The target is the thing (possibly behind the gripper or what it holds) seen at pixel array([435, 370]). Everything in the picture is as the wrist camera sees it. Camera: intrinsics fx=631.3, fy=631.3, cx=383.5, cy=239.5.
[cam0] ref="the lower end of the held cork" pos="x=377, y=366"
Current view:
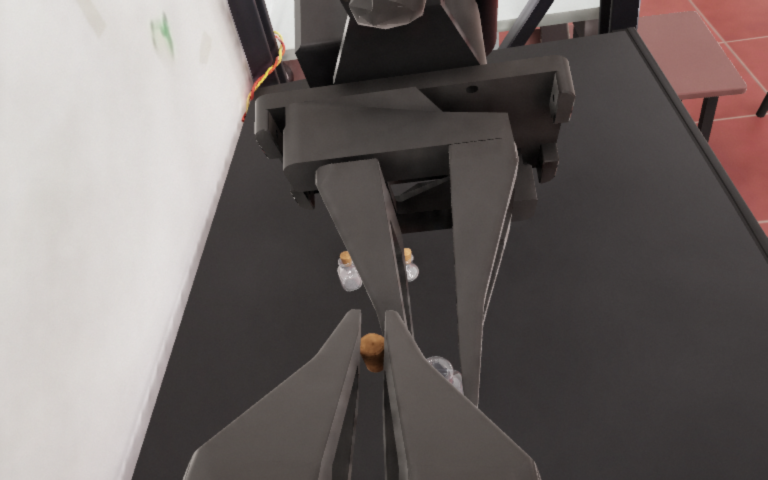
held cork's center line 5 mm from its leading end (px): x=374, y=354
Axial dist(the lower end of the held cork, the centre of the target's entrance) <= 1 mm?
no
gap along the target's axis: 11.6 mm
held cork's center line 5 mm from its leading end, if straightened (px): x=374, y=355
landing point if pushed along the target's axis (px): x=383, y=389
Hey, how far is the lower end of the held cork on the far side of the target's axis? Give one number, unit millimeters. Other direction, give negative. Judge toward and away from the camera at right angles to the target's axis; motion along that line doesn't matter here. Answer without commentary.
-2.6
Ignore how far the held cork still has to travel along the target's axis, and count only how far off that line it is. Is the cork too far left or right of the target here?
left
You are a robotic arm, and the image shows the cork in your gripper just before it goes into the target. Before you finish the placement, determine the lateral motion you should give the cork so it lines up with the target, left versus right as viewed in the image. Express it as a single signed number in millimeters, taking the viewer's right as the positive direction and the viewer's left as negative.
+15.7 mm
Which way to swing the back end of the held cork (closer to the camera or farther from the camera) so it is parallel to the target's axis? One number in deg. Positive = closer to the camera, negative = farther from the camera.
1
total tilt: 1°
